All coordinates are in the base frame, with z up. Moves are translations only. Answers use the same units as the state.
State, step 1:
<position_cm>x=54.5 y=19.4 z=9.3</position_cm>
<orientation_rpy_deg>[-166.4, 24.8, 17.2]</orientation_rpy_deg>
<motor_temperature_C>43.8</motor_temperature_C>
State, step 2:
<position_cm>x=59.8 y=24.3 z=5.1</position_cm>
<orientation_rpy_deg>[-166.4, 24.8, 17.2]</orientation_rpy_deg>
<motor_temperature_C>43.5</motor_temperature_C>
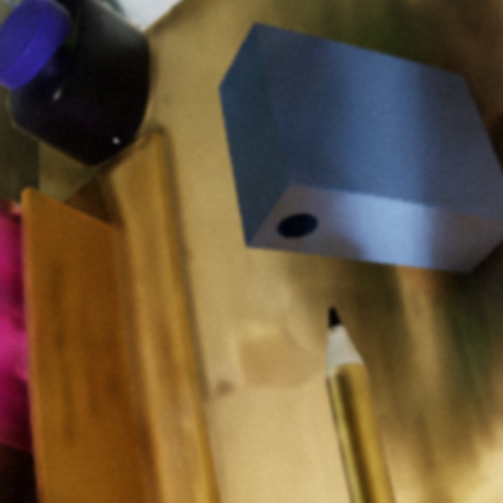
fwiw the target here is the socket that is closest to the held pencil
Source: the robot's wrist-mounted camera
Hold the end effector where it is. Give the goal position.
x=59.8 y=24.3 z=5.1

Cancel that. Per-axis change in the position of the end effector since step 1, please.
x=5.3 y=4.9 z=-4.2

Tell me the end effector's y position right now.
24.3 cm
